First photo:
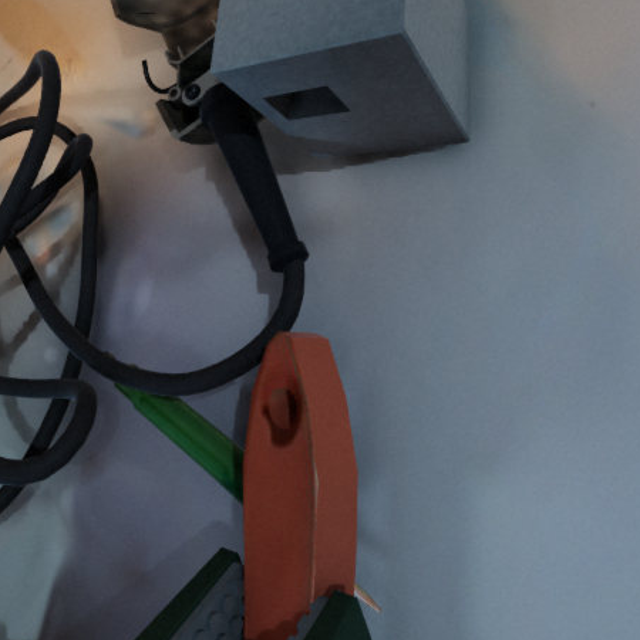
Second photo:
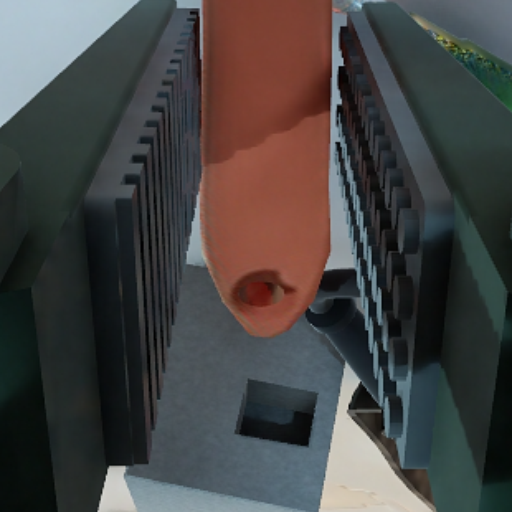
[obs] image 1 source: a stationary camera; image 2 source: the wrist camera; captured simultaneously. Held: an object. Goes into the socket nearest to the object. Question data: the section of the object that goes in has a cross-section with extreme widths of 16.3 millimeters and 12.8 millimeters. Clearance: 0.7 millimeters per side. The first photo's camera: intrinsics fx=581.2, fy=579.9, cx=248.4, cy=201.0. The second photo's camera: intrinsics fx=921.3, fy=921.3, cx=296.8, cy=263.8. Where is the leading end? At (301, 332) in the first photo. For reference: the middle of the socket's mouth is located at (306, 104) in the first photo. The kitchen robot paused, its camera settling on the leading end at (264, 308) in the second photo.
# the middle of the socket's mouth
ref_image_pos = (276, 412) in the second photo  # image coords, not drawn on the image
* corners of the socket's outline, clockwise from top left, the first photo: (261, 97), (327, 85), (351, 111), (288, 120)
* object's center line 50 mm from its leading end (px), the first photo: (290, 589)
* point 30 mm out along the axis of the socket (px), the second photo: (281, 363)
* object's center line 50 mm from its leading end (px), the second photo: (278, 123)
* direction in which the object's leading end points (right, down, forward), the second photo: [-0.07, 0.56, 0.83]
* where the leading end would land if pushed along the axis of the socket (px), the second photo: (260, 411)
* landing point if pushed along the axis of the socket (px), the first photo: (319, 101)

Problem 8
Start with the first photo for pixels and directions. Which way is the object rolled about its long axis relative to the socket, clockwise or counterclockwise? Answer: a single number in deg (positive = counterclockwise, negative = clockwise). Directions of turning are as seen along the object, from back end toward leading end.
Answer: 11.9

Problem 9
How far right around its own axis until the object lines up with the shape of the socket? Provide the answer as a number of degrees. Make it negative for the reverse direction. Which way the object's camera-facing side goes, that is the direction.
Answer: 11.9

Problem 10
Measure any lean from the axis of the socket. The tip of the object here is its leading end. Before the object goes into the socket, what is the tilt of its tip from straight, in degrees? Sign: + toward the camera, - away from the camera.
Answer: +4.4°

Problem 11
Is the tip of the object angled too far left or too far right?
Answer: Too far left

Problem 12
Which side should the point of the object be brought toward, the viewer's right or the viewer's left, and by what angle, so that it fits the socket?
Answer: The viewer's right, 2.3°
